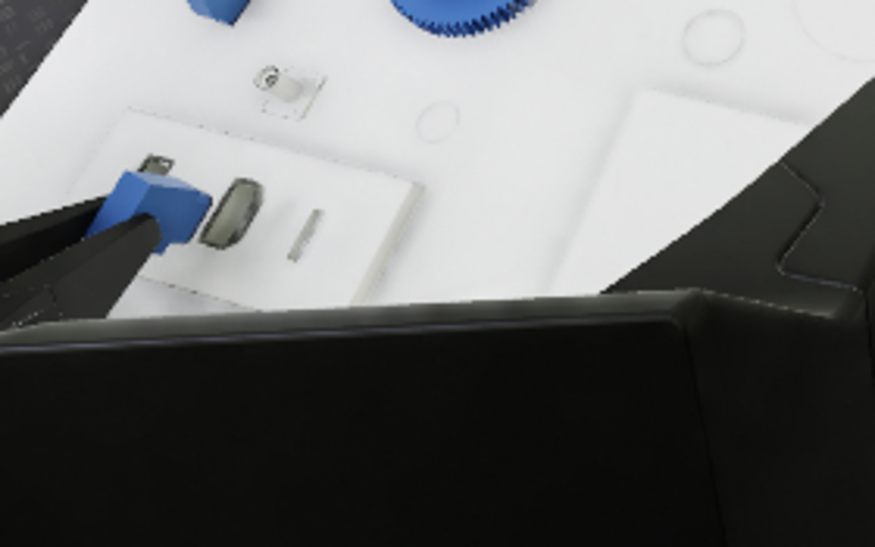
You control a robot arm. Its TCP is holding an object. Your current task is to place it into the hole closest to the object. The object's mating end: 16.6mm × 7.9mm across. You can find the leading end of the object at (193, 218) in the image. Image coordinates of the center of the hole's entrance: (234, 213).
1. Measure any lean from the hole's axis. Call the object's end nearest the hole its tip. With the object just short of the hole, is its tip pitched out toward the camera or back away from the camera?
Out toward the camera
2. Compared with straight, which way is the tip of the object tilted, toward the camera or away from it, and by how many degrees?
Toward the camera, 6°
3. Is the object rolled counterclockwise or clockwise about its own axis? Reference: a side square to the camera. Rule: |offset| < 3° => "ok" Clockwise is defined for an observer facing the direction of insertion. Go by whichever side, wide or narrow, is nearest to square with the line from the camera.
Clockwise
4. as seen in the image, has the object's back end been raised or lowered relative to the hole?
it's been lowered.
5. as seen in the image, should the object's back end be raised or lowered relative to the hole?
it should be raised.
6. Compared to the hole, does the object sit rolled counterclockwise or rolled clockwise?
Clockwise
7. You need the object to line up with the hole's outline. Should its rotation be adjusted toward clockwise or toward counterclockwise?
It should be adjusted toward counterclockwise.
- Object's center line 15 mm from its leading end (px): (150, 213)
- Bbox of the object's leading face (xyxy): [171, 189, 212, 244]
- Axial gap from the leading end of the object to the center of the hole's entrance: 15.9 mm
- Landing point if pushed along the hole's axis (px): (225, 230)
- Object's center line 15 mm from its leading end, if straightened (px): (160, 205)
